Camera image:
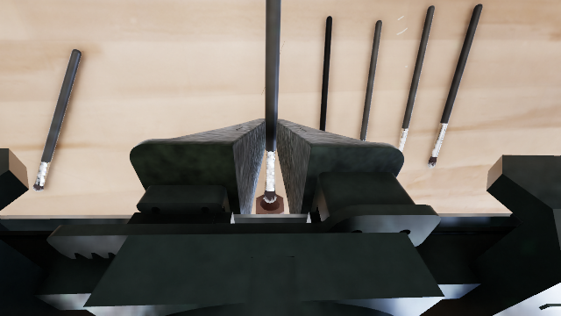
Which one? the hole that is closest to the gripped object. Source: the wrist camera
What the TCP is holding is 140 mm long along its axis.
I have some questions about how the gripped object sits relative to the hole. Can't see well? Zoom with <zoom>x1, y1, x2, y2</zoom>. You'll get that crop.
<zoom>200, 150, 300, 250</zoom>
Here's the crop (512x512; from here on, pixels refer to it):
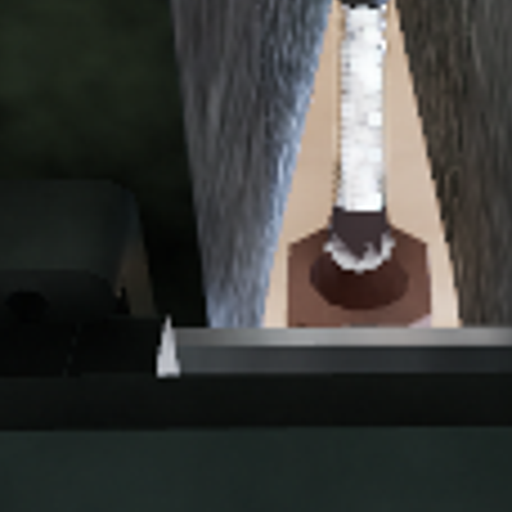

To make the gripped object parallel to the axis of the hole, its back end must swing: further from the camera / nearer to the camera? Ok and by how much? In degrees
Nearer, 10°

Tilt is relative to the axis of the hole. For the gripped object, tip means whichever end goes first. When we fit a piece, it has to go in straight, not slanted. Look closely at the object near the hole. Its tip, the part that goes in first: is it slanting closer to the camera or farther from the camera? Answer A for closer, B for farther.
A

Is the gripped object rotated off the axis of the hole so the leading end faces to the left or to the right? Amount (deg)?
0°
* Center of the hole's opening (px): (359, 278)
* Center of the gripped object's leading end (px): (359, 268)
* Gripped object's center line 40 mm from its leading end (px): (362, 72)
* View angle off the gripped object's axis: 41°
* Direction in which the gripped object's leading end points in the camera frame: [-0.04, 0.81, 0.59]
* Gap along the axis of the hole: 2 mm
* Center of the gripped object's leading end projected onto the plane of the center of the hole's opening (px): (359, 274)
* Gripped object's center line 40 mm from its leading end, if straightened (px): (361, 106)
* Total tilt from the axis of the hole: 10°
